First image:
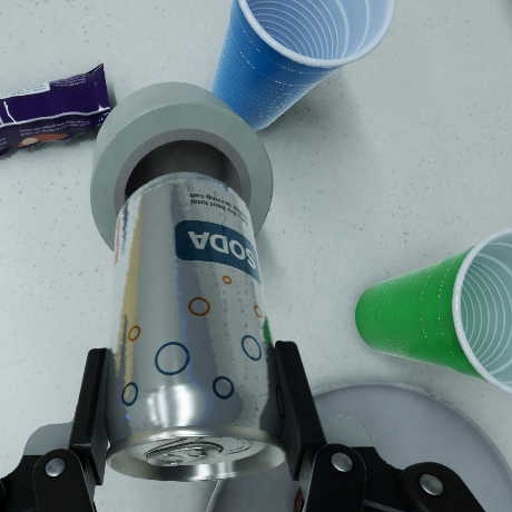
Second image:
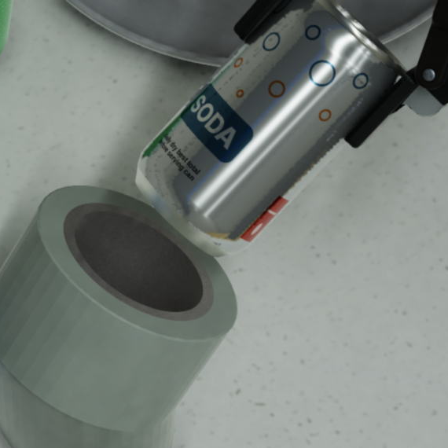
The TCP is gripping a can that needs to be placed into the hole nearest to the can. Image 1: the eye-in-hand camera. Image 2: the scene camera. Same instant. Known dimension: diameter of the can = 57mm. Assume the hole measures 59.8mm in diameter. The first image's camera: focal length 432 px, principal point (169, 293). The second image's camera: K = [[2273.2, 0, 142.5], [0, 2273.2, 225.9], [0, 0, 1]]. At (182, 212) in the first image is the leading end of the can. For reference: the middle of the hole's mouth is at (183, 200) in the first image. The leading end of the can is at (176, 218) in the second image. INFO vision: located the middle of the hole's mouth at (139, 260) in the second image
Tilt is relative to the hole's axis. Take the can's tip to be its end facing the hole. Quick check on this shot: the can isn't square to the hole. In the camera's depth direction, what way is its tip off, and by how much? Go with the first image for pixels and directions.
Toward the camera, 18°
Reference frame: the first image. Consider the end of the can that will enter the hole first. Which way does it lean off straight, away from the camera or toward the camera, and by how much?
Toward the camera, 18°
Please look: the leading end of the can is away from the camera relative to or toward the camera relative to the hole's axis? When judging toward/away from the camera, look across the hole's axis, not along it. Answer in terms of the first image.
toward
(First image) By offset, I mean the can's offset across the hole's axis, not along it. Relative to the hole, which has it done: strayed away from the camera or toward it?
toward
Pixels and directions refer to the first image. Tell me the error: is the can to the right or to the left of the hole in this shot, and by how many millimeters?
To the left, 2.5 millimeters
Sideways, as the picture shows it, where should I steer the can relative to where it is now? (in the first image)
Further right
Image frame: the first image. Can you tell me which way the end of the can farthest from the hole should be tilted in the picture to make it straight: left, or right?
Right
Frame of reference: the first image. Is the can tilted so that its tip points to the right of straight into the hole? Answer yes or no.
yes
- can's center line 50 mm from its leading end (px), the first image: (187, 308)
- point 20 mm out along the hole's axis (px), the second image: (163, 224)
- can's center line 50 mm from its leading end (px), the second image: (262, 127)
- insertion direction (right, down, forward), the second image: [-0.48, 0.73, 0.48]
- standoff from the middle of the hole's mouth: 30.3 mm
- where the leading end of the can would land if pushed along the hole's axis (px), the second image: (140, 273)
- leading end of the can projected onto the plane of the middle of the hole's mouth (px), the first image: (173, 187)
